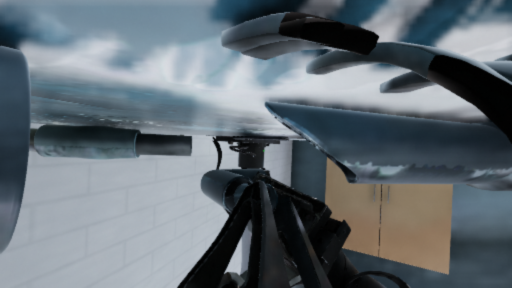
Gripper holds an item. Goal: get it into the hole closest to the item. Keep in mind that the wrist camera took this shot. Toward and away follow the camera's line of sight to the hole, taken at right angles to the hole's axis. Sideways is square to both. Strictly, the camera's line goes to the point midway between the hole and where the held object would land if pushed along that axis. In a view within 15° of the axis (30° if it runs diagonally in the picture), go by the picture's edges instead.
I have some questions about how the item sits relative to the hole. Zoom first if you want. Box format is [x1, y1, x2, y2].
[190, 150, 290, 250]
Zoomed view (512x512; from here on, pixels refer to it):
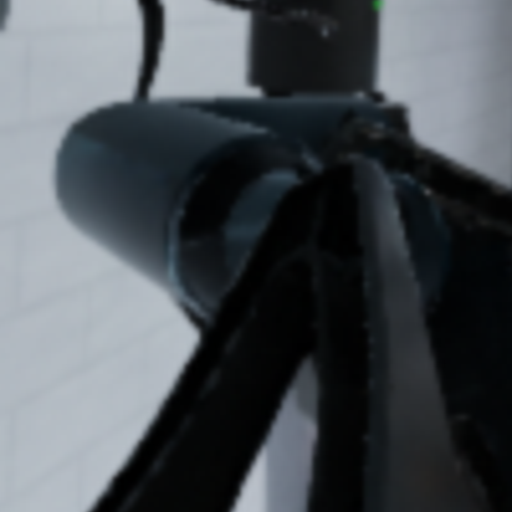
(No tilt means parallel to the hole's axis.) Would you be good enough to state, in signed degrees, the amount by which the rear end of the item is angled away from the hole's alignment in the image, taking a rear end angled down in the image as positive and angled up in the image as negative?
-11°
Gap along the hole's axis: 3.9 mm
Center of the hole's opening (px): [257, 231]
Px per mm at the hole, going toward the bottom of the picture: 7.2
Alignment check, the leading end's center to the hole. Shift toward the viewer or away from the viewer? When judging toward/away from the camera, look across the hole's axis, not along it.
Toward
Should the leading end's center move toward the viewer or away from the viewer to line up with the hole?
Toward
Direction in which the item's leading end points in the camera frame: [-0.62, 0.14, 0.77]
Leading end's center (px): [279, 241]
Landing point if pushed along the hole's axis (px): [266, 235]
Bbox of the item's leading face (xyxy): [222, 173, 333, 312]
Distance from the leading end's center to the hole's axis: 1.7 mm
